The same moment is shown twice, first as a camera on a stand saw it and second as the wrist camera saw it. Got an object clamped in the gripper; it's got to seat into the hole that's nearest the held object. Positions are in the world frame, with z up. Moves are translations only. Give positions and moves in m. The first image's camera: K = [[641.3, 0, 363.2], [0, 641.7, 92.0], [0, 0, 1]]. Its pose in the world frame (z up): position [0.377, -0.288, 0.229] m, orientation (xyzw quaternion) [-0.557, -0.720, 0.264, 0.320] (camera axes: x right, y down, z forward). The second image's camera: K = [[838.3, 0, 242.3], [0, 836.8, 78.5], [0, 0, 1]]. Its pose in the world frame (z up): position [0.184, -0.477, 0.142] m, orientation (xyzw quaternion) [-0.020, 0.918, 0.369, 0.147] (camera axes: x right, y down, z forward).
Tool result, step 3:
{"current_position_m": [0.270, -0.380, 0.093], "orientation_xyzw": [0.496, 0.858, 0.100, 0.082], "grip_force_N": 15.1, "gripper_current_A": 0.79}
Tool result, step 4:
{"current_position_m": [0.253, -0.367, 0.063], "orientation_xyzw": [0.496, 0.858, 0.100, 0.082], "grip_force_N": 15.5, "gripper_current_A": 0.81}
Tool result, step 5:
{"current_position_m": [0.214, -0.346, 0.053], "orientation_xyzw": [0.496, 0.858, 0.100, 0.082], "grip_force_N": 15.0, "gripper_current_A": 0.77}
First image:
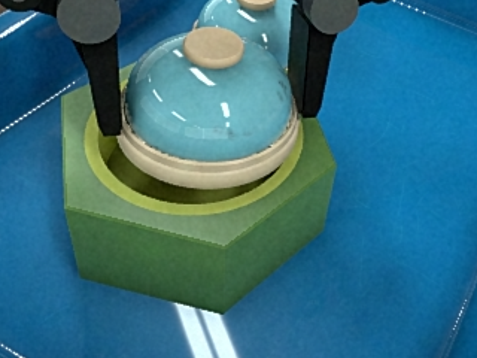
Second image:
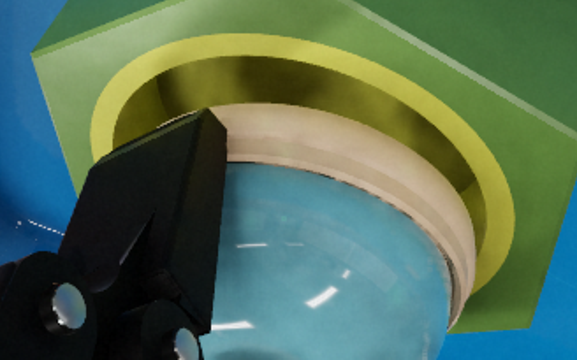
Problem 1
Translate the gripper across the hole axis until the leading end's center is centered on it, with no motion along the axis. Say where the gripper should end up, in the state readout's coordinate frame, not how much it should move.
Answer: [0.215, -0.350, 0.053]
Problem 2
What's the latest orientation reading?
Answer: [0.496, 0.858, 0.100, 0.082]
